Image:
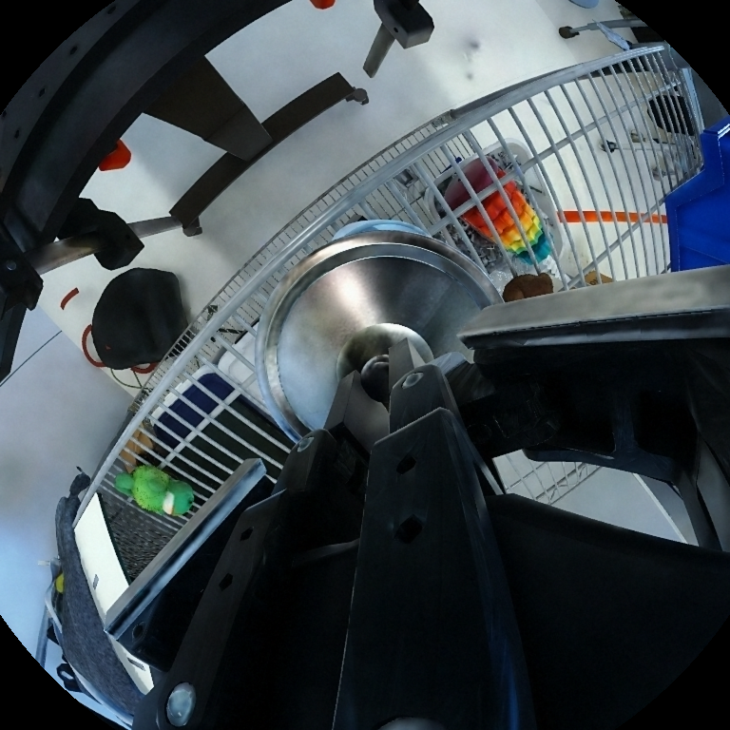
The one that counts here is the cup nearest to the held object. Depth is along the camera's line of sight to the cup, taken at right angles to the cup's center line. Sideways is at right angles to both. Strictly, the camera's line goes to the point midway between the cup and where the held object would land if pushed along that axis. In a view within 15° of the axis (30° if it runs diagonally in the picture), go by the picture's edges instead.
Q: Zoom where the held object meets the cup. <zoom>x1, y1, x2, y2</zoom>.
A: <zoom>120, 150, 550, 580</zoom>
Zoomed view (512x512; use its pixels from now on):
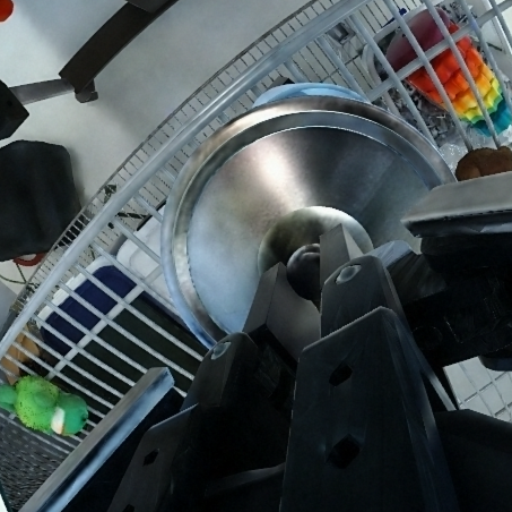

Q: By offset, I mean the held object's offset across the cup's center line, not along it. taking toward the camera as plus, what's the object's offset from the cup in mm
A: -22.4 mm

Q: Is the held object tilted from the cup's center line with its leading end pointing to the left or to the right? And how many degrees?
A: right, 5 degrees

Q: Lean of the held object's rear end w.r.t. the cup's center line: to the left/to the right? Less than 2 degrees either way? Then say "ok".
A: left

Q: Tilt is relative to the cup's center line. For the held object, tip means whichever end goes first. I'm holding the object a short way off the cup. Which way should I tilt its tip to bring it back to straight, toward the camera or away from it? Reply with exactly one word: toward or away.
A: toward

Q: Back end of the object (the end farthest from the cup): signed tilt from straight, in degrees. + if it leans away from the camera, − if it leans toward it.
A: -15°

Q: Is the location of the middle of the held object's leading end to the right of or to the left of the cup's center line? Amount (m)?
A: left, 0.0151 m

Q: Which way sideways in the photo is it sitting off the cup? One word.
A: left

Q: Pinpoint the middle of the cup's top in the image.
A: (318, 162)

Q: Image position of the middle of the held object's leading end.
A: (316, 259)

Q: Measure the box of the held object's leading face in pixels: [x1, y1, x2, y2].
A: [183, 119, 447, 367]

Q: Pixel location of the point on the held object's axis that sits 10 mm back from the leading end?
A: (316, 272)

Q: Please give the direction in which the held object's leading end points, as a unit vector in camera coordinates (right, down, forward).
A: [0.04, -0.35, 0.93]

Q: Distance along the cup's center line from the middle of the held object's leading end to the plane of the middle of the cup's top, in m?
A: 0.0133 m

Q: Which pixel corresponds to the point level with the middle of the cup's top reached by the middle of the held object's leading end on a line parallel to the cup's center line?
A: (307, 238)

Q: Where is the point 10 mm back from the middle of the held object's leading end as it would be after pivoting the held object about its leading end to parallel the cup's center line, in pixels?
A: (323, 277)
